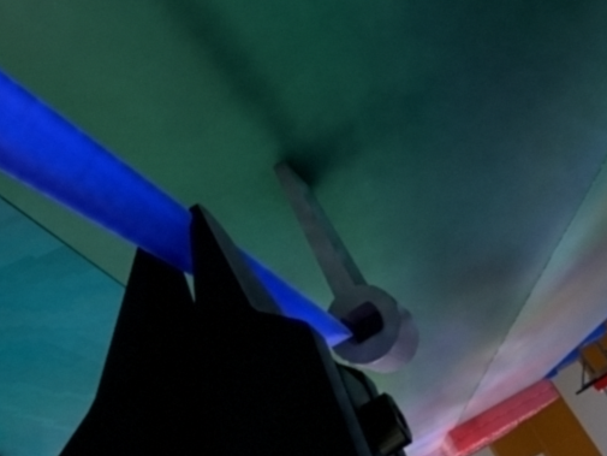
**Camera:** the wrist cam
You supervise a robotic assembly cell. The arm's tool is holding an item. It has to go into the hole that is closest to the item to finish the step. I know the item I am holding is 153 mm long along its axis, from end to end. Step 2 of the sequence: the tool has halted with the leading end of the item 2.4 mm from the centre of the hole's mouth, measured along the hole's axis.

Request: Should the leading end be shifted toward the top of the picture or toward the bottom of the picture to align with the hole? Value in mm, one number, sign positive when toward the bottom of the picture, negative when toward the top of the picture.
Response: -6.9
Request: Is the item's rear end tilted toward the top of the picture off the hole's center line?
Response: Yes
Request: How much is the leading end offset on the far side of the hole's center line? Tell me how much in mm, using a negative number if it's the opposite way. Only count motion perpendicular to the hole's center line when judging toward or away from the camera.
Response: +2.7
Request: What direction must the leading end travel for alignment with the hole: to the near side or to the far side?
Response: Near side
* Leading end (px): (340, 341)
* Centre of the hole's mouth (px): (361, 323)
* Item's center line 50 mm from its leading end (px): (262, 290)
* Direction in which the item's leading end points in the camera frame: [0.33, 0.42, 0.85]
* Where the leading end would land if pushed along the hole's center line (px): (342, 342)
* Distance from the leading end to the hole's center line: 7.4 mm
